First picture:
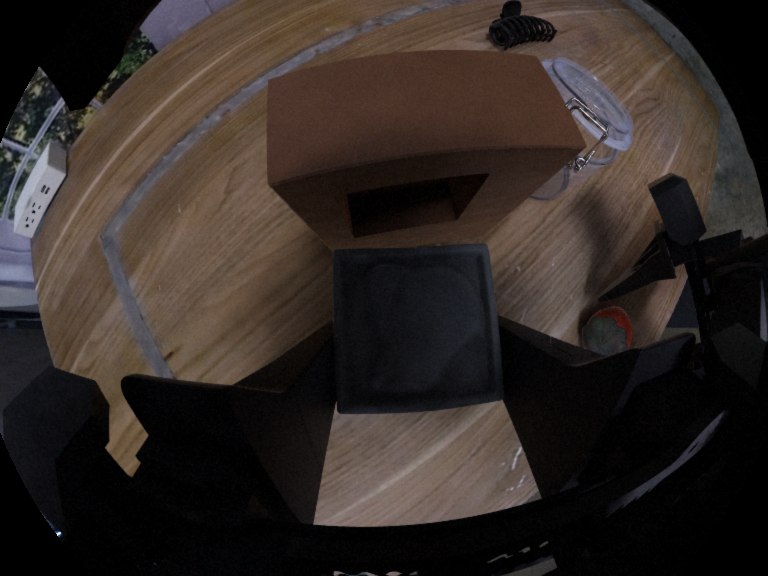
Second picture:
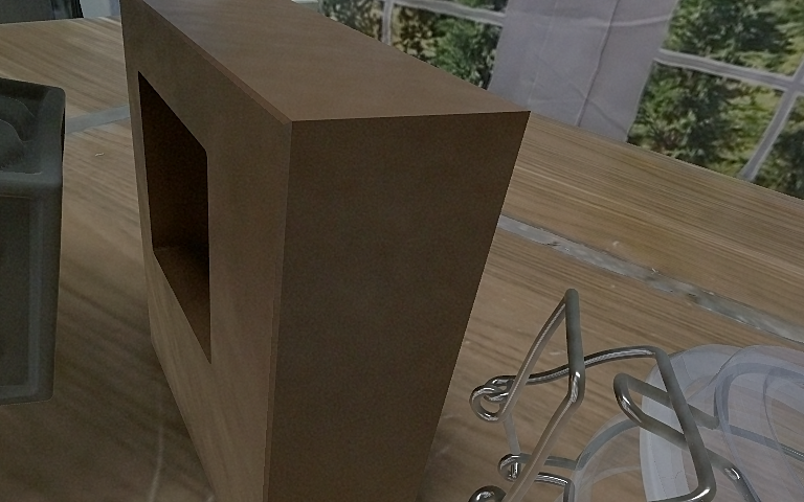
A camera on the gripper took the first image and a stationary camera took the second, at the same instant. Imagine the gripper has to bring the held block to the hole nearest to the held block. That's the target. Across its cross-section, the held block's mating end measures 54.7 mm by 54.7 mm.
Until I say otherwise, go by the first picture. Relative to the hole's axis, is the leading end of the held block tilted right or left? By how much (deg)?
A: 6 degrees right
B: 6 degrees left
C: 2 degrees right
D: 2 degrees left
A

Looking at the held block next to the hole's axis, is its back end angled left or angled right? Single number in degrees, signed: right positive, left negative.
-6

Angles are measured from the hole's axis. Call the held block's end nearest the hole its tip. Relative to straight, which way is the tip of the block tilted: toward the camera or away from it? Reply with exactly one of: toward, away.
away

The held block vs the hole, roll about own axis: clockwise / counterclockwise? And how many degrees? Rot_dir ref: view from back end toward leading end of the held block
Clockwise, 1 degree

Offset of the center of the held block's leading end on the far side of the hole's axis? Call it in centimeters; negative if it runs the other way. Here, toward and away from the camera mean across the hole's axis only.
+0.4

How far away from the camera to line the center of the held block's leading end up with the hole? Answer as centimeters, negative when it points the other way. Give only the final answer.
-0.4
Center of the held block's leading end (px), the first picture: (407, 268)
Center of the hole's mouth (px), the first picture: (410, 210)
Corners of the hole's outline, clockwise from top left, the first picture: (333, 196), (490, 173), (457, 220), (354, 238)
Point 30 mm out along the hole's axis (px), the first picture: (424, 278)
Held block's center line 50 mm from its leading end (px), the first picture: (414, 386)
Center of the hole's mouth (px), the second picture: (173, 213)
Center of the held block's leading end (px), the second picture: (61, 235)
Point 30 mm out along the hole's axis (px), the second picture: (29, 232)
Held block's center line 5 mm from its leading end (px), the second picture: (35, 234)
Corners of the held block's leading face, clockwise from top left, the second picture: (66, 86), (64, 183), (54, 403), (58, 266)
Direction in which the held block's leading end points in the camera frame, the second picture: [0.84, 0.03, 0.54]
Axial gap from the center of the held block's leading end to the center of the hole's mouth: 2.4 cm
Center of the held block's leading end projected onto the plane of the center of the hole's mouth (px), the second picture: (168, 220)
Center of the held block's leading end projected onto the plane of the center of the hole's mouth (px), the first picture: (396, 216)
